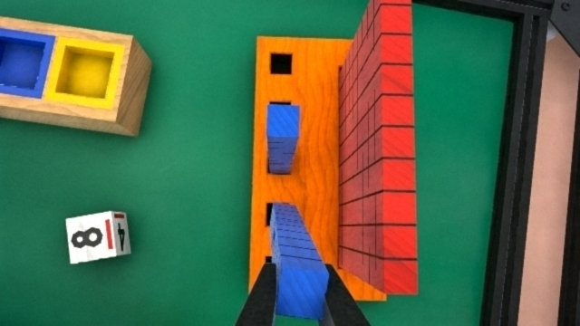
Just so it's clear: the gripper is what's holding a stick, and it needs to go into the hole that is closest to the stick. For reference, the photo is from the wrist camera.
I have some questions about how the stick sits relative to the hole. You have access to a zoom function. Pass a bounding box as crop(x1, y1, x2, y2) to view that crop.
crop(240, 170, 340, 270)
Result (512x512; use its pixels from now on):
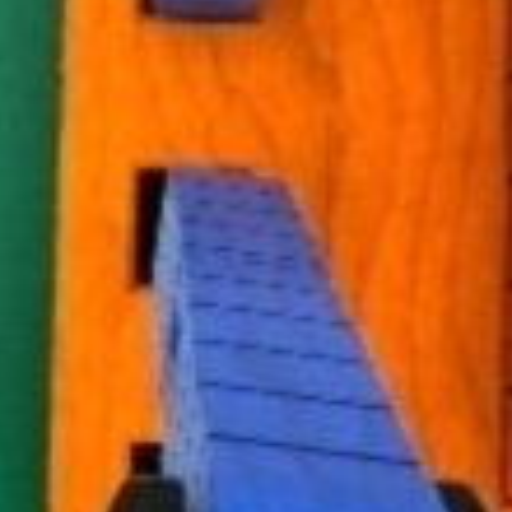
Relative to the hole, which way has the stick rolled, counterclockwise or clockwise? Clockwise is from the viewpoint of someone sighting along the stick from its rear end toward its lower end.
clockwise
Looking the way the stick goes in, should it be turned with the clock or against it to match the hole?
Against it
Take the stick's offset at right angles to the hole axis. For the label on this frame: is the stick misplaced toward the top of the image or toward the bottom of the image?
Bottom
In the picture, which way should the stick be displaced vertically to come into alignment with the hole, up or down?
Up
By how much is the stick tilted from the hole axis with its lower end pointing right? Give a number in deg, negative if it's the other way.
-1
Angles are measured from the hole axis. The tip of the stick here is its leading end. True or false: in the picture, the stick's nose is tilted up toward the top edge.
True
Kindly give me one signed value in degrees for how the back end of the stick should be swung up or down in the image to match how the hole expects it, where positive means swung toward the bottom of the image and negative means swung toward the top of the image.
-11°
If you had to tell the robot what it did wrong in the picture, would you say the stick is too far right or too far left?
I'd say it's too far right.
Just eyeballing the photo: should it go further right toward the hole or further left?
It should go further left.
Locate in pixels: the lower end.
(219, 229)
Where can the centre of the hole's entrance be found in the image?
(193, 226)
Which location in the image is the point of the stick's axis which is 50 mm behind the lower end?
(240, 314)
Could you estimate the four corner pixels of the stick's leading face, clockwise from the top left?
(170, 162), (286, 179), (268, 295), (152, 278)
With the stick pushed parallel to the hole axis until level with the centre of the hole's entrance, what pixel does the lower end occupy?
(215, 236)
